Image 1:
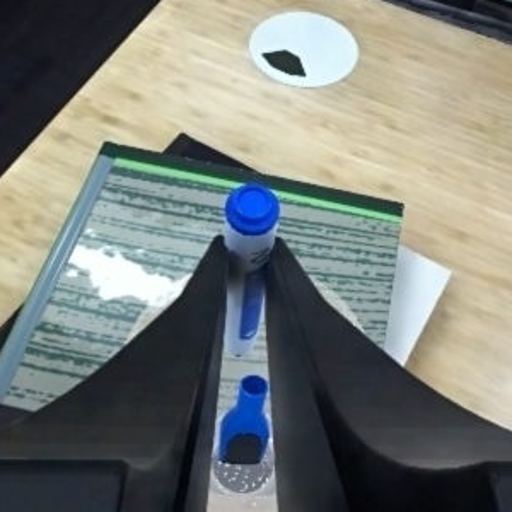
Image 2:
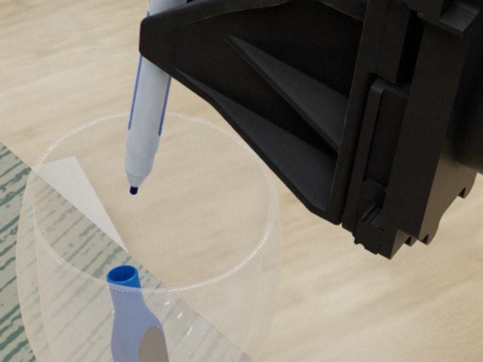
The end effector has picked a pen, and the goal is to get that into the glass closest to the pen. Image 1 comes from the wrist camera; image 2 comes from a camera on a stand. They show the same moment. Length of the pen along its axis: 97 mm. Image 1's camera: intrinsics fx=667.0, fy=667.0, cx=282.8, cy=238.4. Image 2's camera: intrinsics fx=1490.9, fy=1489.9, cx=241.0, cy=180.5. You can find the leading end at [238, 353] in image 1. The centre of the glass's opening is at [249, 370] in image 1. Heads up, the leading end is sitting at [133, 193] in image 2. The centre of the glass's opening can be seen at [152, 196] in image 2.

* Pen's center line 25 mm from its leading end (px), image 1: [241, 327]
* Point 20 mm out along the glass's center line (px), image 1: [250, 344]
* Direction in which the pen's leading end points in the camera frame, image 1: [-0.09, 0.44, 0.89]
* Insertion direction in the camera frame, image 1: [-0.07, 0.54, 0.84]
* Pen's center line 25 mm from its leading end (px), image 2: [143, 139]
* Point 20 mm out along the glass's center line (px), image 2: [154, 151]
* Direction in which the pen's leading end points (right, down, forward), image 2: [-0.17, 0.66, 0.74]
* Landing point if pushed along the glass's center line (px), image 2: [133, 195]
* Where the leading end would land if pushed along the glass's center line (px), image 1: [238, 355]

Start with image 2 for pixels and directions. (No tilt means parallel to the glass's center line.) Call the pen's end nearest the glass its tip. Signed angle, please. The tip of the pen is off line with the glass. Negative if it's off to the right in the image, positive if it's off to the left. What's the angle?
5.7°

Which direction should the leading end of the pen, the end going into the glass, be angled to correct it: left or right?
right

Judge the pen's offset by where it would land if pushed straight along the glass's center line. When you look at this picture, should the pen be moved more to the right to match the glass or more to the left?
right

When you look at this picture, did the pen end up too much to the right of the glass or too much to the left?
left

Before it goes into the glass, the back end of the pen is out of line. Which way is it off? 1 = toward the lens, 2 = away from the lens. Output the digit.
1

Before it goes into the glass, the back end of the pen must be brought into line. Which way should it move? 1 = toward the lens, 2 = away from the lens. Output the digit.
2

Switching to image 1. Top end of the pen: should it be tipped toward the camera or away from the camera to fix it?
away

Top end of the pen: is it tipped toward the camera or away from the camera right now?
toward
